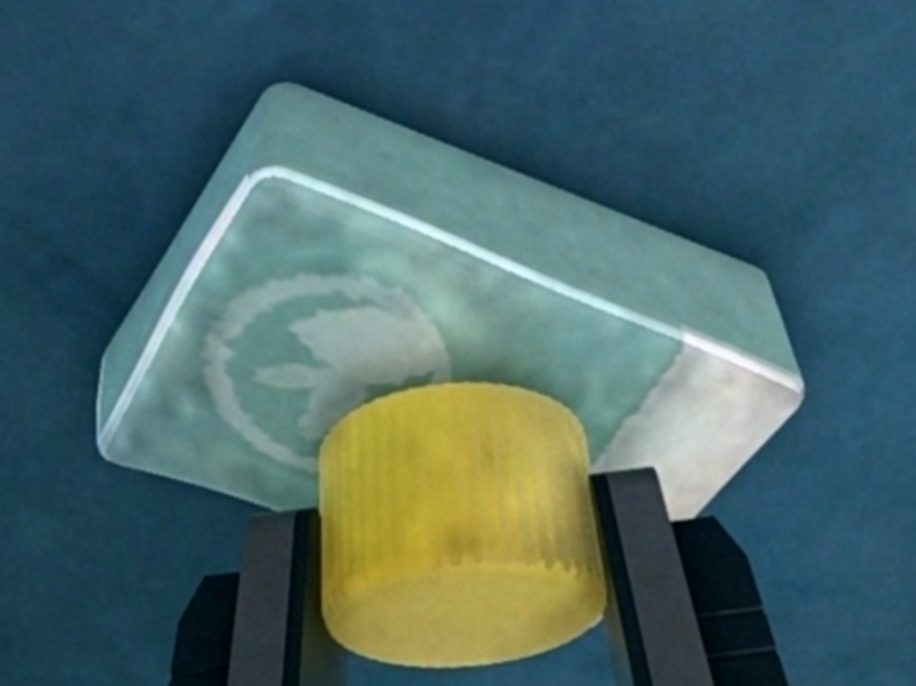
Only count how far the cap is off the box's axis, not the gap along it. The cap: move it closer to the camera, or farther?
Farther
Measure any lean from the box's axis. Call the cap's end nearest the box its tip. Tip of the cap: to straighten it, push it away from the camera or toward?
Away
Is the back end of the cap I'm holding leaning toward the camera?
No.
